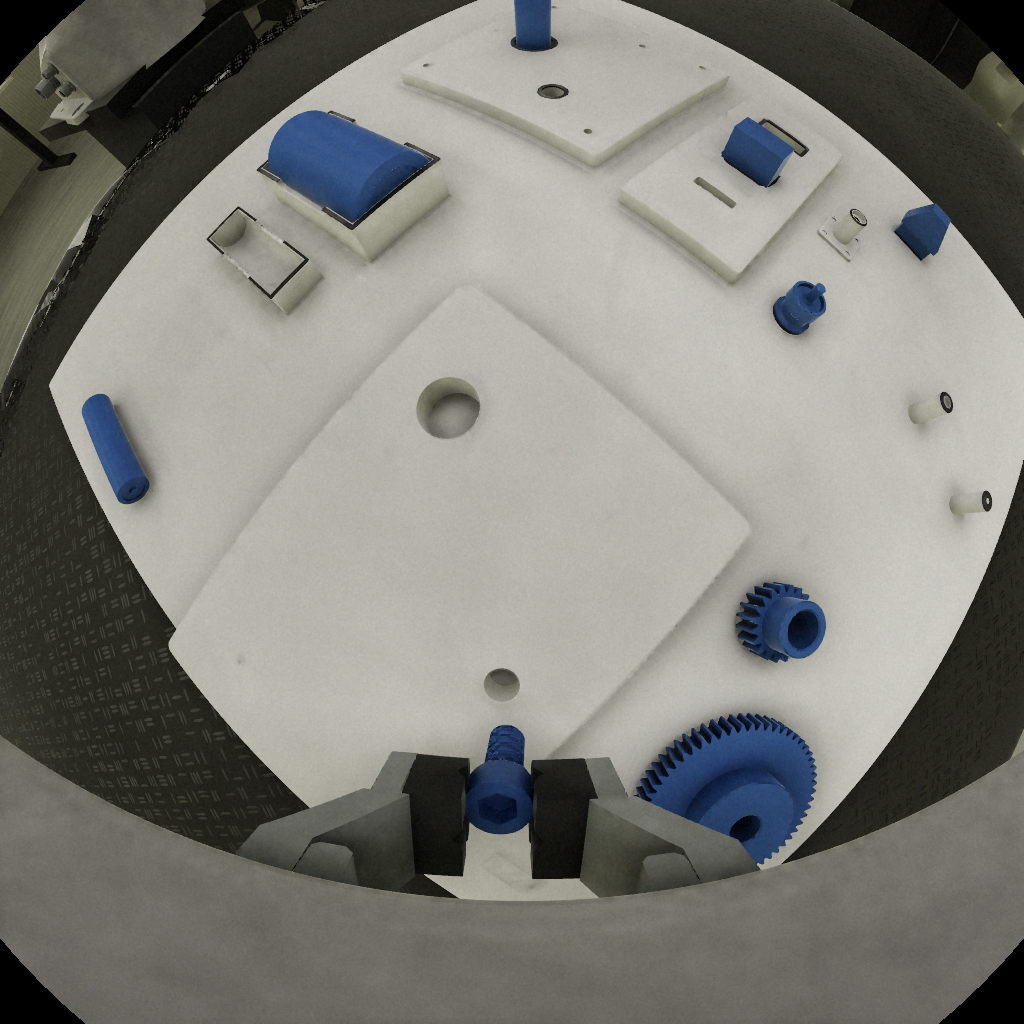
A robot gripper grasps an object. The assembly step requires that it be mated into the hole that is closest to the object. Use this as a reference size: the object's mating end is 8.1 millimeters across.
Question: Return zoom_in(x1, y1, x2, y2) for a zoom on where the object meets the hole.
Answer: zoom_in(430, 600, 610, 780)
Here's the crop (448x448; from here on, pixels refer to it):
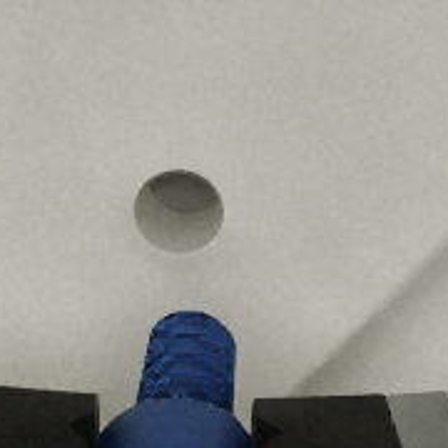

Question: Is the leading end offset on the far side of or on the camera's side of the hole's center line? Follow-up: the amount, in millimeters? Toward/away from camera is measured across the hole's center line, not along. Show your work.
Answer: Leading end at (192, 346), hole at (178, 212)
Gap along the axis ≈ 14.1 mm
Pushed straight in, it lands at (199, 292)
Its miss has a component of 75.0 px away from the camera
Scale that way ≈ 8.87 px/mm
Offset = 75.0 / 8.87 = 8.5 mm
Answer: 8.5 mm to the far side

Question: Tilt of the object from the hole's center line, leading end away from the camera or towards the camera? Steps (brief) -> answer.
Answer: If it were straight, the object would be seen about 25° from end-on
It's seen about 28° from end-on
Its back end leans 28 - 25 = 3° away from the camera, so its leading end points towards the camera
Answer: towards
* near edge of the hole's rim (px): (185, 171)
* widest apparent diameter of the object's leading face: 88 px
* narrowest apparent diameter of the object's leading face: 74 px
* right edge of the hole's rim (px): (222, 219)
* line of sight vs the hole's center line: 18°
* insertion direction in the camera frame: [0.05, 0.07, 1.00]
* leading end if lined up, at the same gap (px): (168, 258)
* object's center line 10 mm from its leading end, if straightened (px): (185, 393)
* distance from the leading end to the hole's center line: 9.2 mm
